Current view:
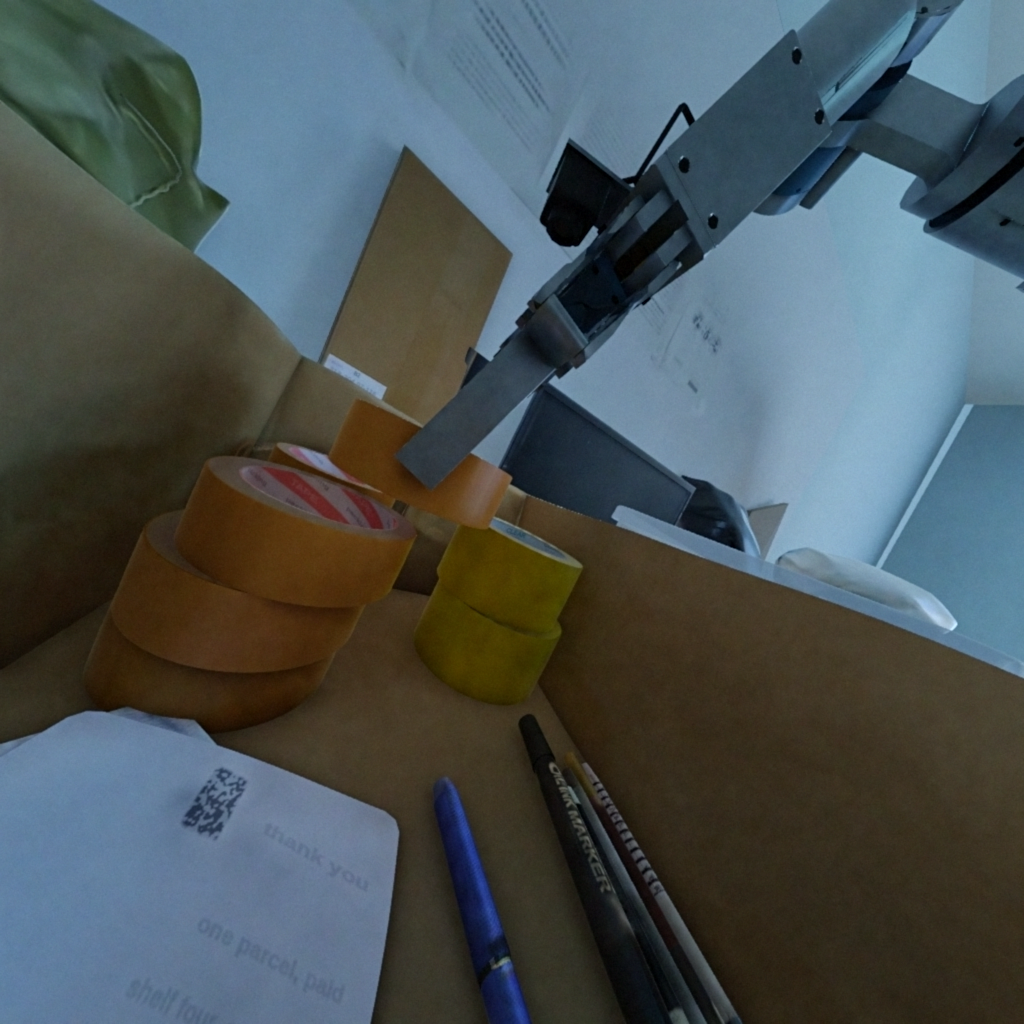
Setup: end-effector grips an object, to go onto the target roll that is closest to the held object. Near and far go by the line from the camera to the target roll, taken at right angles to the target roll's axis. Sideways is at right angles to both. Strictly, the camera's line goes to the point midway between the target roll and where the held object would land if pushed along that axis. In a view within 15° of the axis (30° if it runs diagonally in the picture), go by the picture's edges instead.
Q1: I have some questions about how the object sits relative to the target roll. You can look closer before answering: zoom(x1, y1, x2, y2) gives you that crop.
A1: zoom(90, 280, 610, 800)
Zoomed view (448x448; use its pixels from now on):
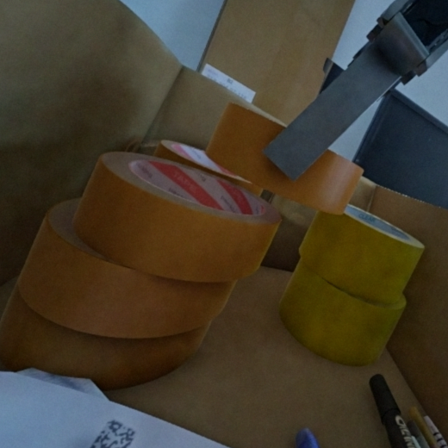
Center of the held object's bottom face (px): (279, 183)
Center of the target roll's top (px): (205, 187)
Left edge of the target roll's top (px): (110, 150)
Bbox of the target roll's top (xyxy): [98, 150, 281, 224]
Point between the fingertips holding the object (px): (283, 161)
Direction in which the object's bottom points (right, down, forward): [-0.44, 0.90, 0.05]
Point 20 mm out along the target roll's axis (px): (218, 158)
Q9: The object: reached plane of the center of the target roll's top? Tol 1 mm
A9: No
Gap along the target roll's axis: 18.8 mm
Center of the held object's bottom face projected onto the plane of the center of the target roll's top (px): (268, 207)
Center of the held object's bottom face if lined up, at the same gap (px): (218, 160)
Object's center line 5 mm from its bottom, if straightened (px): (282, 177)
